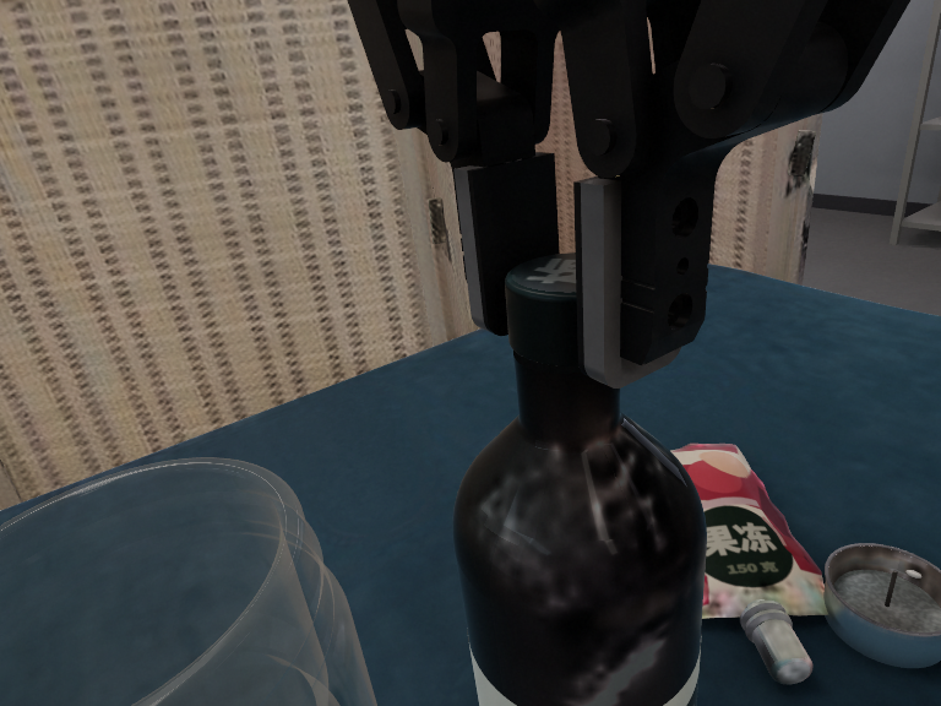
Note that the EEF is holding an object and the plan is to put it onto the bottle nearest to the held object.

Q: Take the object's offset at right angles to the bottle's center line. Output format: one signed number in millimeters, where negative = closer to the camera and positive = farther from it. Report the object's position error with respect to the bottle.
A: -4.7
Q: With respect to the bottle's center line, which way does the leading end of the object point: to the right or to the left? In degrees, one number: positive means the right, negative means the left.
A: -1
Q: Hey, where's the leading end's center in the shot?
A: [577, 337]
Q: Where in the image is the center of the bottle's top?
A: [565, 348]
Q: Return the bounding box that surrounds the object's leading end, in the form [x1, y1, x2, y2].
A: [509, 311, 648, 367]
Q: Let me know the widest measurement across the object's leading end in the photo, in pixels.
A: 140 px
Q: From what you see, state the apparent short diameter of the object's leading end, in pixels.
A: 55 px
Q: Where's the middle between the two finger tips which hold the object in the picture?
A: [568, 313]
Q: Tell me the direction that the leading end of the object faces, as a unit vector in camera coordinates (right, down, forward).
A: [0.09, 0.90, 0.42]
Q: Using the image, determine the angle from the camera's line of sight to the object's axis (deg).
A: 66°
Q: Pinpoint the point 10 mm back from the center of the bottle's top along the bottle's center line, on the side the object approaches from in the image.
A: [563, 308]
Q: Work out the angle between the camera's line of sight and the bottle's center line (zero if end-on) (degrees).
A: 64°
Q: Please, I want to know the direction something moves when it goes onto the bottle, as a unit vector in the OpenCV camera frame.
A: [0.12, 0.90, 0.43]
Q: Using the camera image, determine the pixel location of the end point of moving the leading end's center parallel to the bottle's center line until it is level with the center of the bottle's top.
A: [578, 357]
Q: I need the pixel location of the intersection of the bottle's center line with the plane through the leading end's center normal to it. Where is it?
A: [564, 328]
